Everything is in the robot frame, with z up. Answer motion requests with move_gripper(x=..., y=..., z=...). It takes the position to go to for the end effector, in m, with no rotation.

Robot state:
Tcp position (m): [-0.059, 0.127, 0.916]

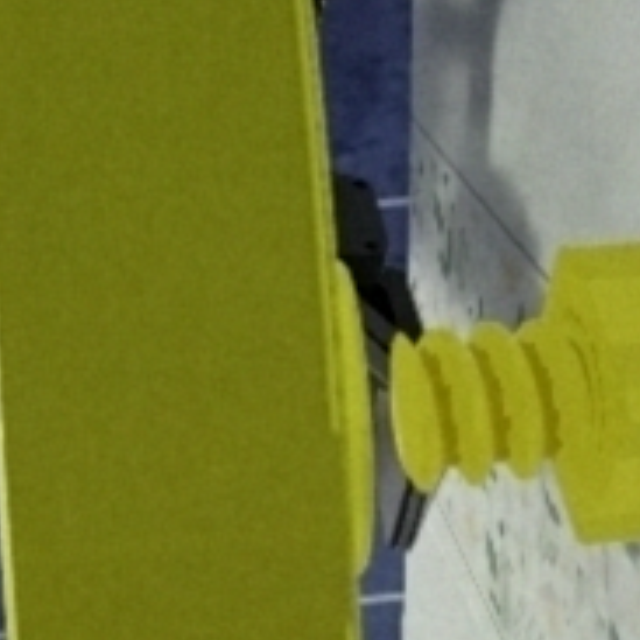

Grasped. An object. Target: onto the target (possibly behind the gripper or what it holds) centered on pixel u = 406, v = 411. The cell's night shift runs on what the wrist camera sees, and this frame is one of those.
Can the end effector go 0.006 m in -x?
move_gripper(x=-0.065, y=0.127, z=0.916)
